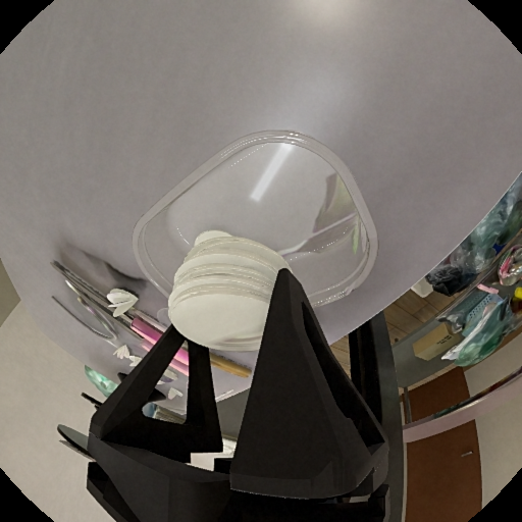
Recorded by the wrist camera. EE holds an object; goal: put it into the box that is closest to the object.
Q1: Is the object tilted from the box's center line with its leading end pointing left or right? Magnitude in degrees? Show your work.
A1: Leading end at [234, 274]
30 mm back along its center line: [228, 328]
If it were straight, that would be at [216, 322]
The difference has a component of 12.7 px right
At about 2.39 px/mm, that's 12.7 / 2.39 = 5.3 mm
Its tail end leans asin(5.3 / 30) = 10° that way, so its leading end points left
Answer: 10° left

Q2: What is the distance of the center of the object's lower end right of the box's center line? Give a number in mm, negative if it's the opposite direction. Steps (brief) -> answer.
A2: Leading end at [234, 274], box at [238, 262]
Gap along the axis ≈ 9.2 mm
Pushed straight in, it lands at [238, 263]
Its miss has a component of 1.3 px right
Scale that way ≈ 1.88 px/mm
Offset = 1.3 / 1.88 = 0.7 mm
Answer: 0.7

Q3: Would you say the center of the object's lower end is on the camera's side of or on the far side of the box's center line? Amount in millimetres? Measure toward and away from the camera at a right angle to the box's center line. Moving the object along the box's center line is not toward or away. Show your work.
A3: Leading end at [234, 274], box at [238, 262]
Gap along the axis ≈ 9.2 mm
Pushed straight in, it lands at [238, 263]
Its miss has a component of 0.9 px away from the camera
Scale that way ≈ 1.41 px/mm
Offset = 0.9 / 1.41 = 0.6 mm
Answer: 0.6 mm to the far side

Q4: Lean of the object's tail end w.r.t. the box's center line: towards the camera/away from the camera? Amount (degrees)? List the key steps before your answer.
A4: Leading end at [234, 274]
30 mm back along its center line: [228, 328]
If it were straight, that would be at [216, 322]
The difference has a component of 2.7 px away from the camera
At about 1.26 px/mm, that's 2.7 / 1.26 = 2.1 mm
Its tail end leans asin(2.1 / 30) = 4° that way, so its leading end points towards the camera
Answer: 4° away

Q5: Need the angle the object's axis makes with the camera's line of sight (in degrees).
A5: 50

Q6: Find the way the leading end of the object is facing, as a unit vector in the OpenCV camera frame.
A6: [0.02, -0.72, 0.70]

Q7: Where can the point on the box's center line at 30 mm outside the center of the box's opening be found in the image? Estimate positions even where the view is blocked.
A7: [221, 304]

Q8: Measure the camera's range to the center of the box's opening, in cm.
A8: 12.2 cm

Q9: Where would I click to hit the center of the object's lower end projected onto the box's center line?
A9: [233, 273]
